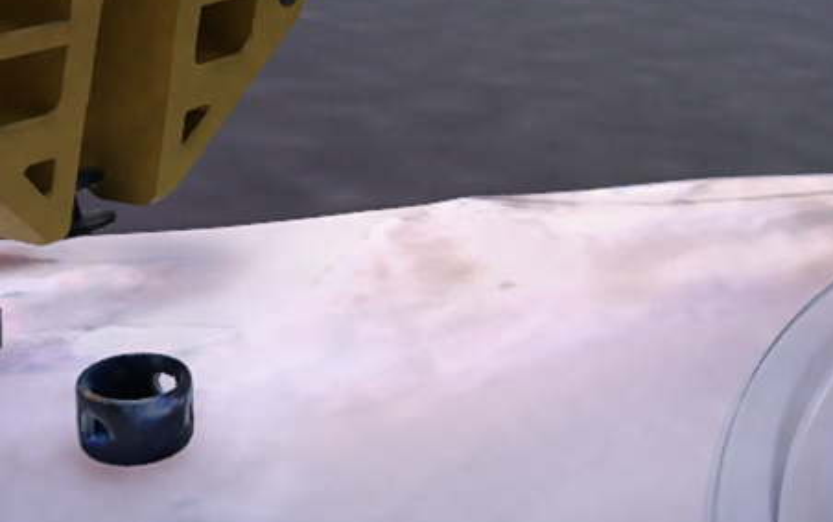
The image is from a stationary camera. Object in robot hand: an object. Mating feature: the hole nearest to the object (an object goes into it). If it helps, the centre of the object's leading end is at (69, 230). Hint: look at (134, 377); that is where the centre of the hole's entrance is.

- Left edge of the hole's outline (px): (85, 381)
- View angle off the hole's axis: 62°
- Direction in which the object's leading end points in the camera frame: [0.16, 0.96, 0.22]
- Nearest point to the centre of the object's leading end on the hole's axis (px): (127, 238)
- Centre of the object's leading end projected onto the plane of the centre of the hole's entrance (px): (77, 367)
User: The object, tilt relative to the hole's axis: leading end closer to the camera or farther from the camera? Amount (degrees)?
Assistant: Closer, 12°
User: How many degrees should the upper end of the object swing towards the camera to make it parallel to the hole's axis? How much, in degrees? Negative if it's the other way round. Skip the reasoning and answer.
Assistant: 12
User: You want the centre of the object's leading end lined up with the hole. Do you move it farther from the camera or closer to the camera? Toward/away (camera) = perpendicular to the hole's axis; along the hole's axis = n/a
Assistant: Closer
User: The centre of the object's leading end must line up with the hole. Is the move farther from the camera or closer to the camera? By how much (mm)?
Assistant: Closer, 4.5 mm
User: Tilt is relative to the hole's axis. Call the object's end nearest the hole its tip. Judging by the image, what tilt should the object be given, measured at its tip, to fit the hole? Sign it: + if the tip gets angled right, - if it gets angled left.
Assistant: -10°
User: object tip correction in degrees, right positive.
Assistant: -10
